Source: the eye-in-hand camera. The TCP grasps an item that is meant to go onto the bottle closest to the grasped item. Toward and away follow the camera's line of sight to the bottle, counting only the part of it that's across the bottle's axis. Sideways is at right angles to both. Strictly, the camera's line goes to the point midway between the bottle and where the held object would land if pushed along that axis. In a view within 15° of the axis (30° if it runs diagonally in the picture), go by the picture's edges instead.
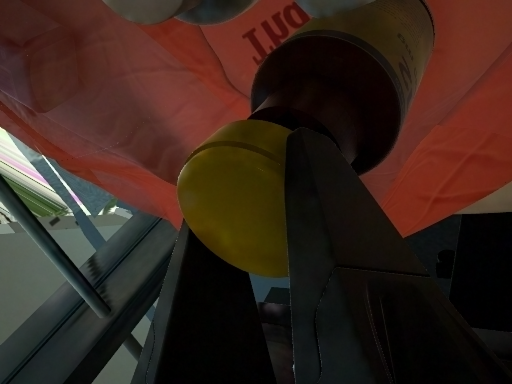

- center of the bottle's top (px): [288, 158]
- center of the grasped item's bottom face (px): [268, 186]
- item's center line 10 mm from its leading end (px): [251, 210]
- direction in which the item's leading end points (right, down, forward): [0.44, -0.60, 0.67]
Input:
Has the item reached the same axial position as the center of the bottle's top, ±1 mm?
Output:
no
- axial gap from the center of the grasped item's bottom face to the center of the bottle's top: 9.7 mm
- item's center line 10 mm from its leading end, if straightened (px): [251, 210]
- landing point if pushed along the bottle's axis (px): [282, 166]
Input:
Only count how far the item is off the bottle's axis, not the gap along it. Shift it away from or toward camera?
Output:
Toward
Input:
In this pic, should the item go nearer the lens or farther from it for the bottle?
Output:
Nearer
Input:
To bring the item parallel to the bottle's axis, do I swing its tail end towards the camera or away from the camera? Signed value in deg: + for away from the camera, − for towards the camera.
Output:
-1
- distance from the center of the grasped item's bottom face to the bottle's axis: 3.4 mm
